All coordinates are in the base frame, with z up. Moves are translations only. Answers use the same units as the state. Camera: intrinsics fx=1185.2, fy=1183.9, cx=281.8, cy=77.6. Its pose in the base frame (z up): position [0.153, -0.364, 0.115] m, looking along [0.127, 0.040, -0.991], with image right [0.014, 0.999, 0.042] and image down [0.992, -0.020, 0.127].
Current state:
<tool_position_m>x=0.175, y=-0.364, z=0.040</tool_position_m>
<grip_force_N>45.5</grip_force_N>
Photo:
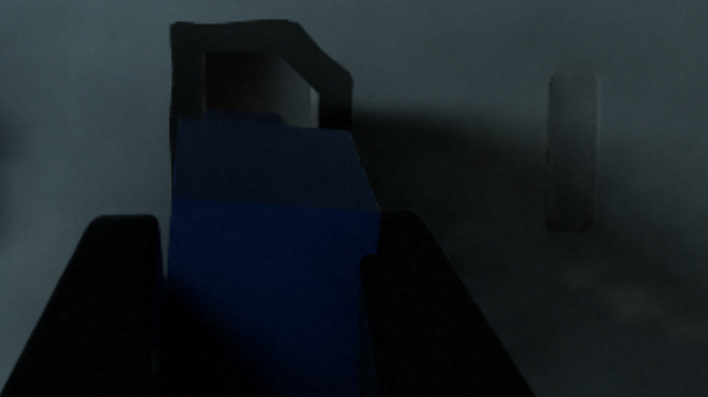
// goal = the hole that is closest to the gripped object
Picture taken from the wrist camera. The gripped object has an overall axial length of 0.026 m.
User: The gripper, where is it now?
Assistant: x=0.175, y=-0.364, z=0.040
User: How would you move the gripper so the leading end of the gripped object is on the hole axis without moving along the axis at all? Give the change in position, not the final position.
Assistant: x=-0.003, y=0.001, z=0.000
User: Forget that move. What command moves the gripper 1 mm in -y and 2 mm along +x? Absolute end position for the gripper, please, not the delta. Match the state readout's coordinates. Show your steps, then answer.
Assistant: Now at x=0.175, y=-0.364, z=0.040
Move by x=0.002, y=-0.001, z=0.000
x: 0.175 + 0.002 = 0.177
y: -0.364 - 0.001 = -0.365
z: 0.040 + 0.000 = 0.040
=> x=0.177, y=-0.365, z=0.040
